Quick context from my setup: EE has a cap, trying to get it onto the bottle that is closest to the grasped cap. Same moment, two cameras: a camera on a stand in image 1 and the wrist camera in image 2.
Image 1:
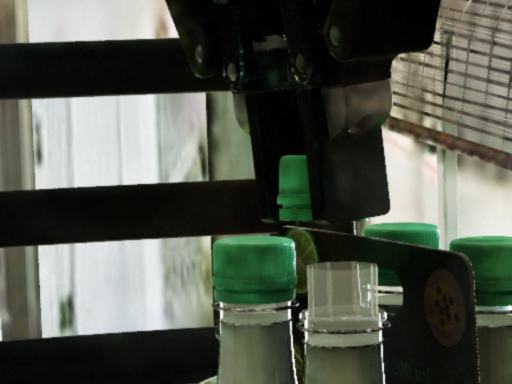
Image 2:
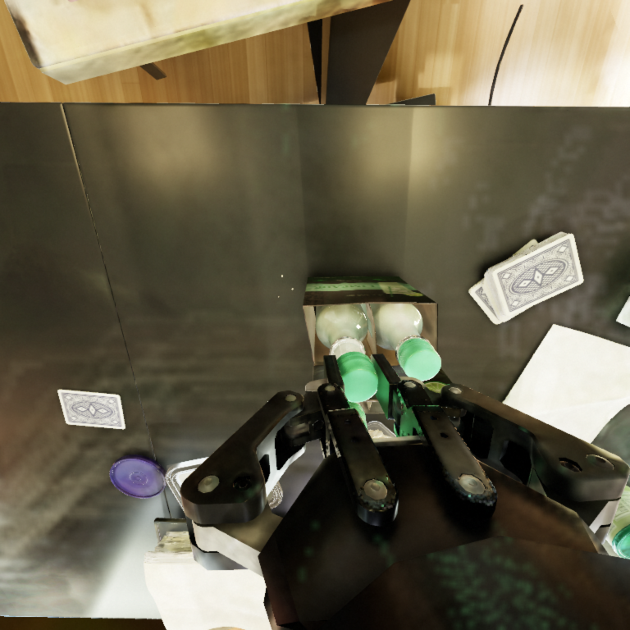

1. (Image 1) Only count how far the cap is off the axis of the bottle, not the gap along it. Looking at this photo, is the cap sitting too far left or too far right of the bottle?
It's sitting too far left.
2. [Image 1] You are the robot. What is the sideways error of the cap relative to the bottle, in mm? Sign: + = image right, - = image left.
-5 mm
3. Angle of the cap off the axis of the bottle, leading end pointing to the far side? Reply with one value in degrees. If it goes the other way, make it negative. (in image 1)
-5
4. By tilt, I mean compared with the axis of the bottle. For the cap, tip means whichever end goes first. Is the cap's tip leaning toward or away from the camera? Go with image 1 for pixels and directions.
It's leaning toward the camera.
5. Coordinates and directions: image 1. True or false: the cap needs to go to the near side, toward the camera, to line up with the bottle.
False
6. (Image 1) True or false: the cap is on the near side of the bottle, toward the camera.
True
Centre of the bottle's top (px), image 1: [342, 265]
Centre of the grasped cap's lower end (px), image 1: [323, 220]
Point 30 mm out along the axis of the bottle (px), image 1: [340, 160]
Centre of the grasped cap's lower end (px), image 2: [352, 368]
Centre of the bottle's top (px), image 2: [349, 364]
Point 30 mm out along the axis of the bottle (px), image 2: [354, 391]
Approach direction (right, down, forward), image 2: [0.01, -0.35, 0.94]
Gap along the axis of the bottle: 0.013 m
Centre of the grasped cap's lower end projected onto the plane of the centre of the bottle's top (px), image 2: [350, 357]
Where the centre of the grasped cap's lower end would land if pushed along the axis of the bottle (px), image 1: [324, 267]
